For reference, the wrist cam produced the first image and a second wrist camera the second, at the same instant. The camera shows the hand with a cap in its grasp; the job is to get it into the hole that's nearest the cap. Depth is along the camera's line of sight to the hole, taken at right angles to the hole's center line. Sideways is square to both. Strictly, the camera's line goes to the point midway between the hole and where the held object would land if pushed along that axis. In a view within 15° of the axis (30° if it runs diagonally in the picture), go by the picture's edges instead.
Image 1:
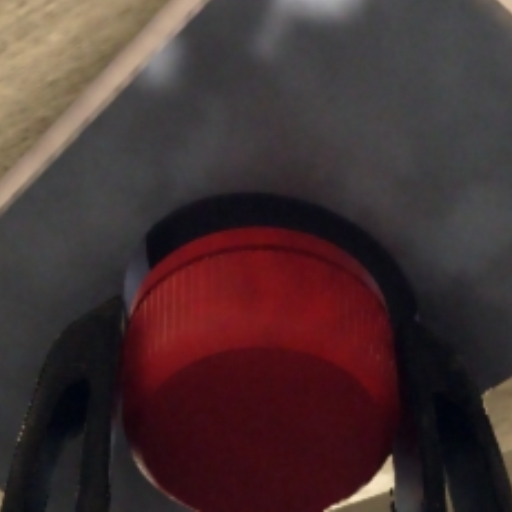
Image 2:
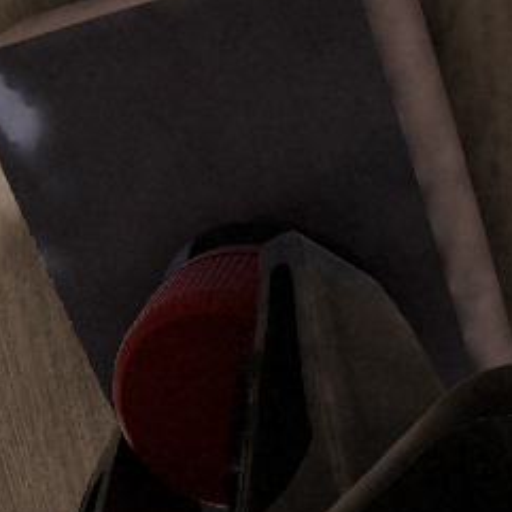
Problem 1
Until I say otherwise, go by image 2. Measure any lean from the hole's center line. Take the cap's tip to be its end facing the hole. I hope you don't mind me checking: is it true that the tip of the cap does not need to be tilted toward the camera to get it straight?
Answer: No

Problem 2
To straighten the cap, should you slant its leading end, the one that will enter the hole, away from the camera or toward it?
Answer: toward

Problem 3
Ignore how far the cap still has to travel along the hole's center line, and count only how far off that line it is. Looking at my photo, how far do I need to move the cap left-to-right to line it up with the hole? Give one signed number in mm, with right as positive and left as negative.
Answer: +1.8 mm

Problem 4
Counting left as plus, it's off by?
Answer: 1.8 mm
